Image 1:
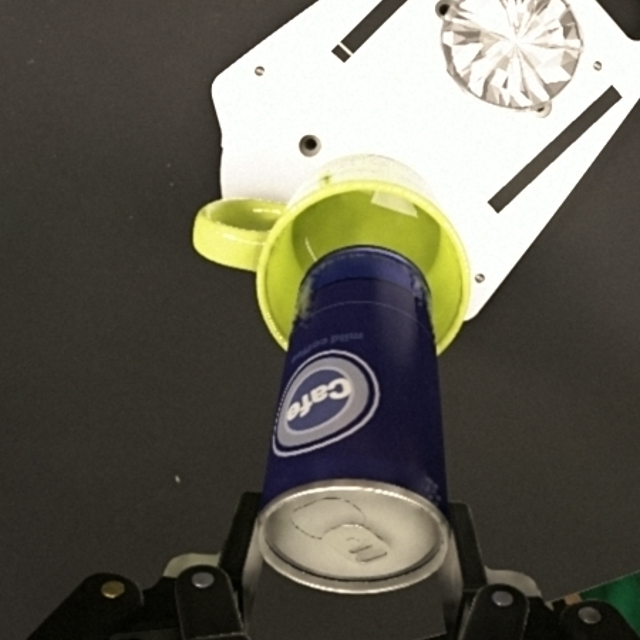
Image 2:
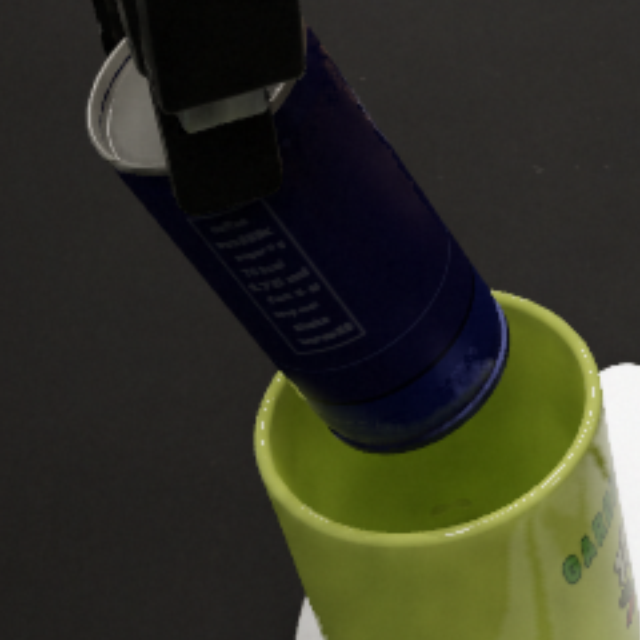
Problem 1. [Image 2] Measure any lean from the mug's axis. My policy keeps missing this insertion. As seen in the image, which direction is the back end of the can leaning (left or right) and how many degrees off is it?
Left, 15.5 degrees
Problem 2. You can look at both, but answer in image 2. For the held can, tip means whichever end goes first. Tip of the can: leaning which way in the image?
Right
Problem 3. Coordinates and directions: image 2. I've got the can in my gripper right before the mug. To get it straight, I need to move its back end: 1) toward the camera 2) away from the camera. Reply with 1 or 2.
2
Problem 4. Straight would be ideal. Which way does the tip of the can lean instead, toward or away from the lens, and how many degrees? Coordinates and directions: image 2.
Away from the lens, 2.6°
